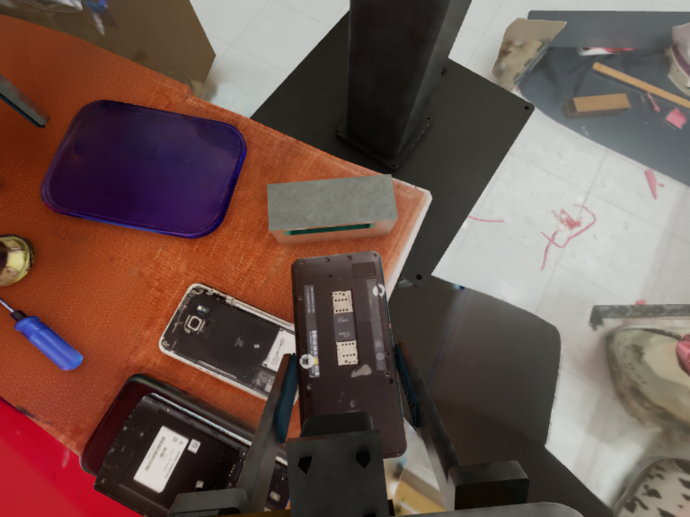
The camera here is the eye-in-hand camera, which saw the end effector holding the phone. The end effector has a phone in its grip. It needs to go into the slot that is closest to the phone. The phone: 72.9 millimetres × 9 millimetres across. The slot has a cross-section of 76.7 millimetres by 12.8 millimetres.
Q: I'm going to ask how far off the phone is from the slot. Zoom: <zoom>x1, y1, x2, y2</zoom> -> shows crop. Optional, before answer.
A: <zoom>130, 150, 480, 500</zoom>
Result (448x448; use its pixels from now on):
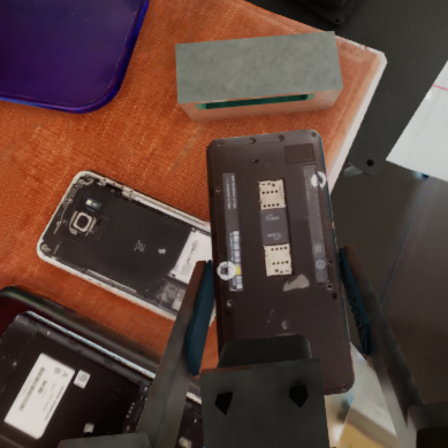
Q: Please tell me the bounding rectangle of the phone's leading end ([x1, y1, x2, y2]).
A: [210, 128, 313, 141]
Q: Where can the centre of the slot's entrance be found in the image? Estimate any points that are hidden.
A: [255, 101]
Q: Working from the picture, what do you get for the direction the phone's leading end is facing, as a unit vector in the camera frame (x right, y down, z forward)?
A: [-0.11, -0.97, 0.21]
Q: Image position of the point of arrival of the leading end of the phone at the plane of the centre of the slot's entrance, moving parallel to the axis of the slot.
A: [258, 89]
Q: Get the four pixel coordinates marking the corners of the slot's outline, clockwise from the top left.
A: [200, 103], [308, 94], [306, 100], [204, 109]
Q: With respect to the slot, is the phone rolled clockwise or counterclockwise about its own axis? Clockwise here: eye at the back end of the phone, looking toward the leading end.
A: Counterclockwise
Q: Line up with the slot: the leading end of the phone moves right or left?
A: Left
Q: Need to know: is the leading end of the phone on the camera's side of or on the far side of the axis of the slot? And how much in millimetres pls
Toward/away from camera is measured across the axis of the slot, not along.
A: Hard to tell from this view: somewhere between 31.0 mm to the camera's side and 20.0 mm to the camera's side. A closer look or another angle would help.
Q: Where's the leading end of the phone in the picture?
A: [262, 135]
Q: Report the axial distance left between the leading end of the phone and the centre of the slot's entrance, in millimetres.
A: 30.8 mm
